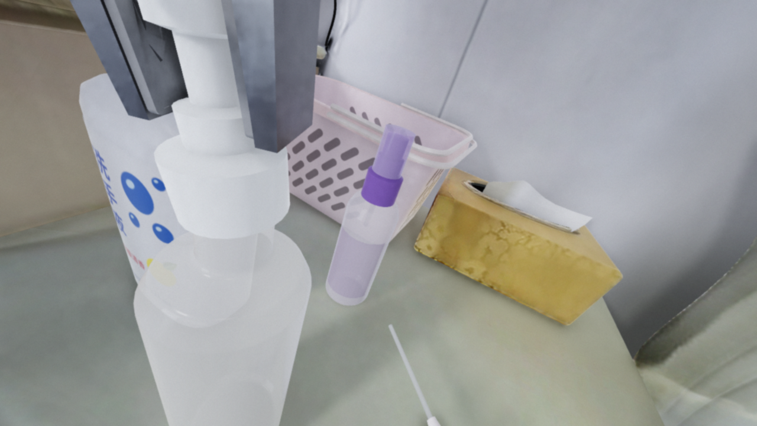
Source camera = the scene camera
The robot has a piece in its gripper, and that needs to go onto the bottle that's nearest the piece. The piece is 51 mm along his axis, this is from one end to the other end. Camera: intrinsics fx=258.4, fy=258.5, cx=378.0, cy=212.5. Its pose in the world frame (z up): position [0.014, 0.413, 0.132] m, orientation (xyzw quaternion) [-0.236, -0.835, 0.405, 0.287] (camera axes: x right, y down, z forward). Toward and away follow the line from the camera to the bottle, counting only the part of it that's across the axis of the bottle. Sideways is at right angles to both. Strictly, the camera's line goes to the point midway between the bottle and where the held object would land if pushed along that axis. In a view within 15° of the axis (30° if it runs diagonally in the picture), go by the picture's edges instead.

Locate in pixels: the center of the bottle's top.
(235, 248)
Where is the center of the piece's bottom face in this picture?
(238, 206)
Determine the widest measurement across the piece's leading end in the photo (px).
113 px
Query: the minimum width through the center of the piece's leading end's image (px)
60 px
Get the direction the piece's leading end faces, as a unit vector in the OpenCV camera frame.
[-0.14, 0.78, 0.61]
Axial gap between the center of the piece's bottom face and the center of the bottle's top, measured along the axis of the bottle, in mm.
14 mm
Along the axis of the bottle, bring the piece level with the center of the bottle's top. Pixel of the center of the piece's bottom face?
(237, 247)
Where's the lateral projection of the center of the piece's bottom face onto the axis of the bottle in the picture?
(236, 206)
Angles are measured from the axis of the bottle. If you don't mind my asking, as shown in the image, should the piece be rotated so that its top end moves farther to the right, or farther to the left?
Its top end should move 10° farther to the right.
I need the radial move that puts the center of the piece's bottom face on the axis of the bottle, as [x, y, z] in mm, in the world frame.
[0.5, 0.0, 0.0]
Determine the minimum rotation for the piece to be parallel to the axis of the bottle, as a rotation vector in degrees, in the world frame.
[-1, -10, 0]
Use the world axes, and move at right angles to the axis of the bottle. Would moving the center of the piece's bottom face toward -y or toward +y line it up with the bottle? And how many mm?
0 mm
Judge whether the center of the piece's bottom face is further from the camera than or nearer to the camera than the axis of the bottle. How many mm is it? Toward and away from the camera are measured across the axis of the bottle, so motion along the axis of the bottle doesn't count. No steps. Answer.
0 mm
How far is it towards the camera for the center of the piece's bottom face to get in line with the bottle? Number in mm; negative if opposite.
0
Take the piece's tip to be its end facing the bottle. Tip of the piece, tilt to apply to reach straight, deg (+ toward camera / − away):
2°
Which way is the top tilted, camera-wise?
Toward the camera.
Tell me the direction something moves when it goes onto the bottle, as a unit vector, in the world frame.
[0.00, 0.00, -1.00]
